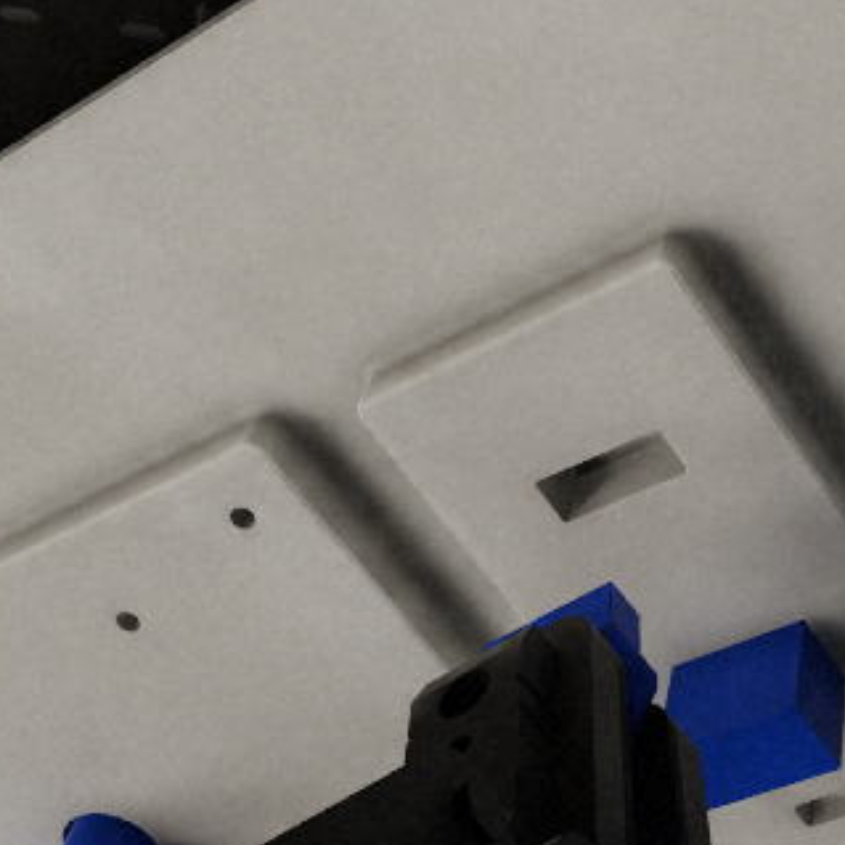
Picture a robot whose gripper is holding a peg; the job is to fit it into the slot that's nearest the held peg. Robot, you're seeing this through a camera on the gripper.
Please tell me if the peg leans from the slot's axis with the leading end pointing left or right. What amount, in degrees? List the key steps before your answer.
Leading end at (561, 631)
10 mm back along its center line: (558, 687)
If it were straight, that would be at (545, 691)
The difference has a component of 11.7 px right
At about 8.72 px/mm, that's 11.7 / 8.72 = 1.3 mm
Its back end leans asin(1.3 / 10) = 7° that way, so its leading end points left
=> 7° left
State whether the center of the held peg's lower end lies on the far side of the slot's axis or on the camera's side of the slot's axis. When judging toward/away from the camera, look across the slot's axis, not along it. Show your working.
Leading end at (561, 631), slot at (610, 478)
Gap along the axis ≈ 24.5 mm
Pushed straight in, it lands at (595, 503)
Its miss has a component of 28.1 px away from the camera
Scale that way ≈ 5.93 px/mm
Offset = 28.1 / 5.93 = 4.7 mm
=> Far side
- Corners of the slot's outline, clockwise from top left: (533, 483), (657, 430), (689, 473), (565, 524)
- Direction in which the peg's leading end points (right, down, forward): [0.03, -0.46, 0.89]
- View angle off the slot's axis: 39°
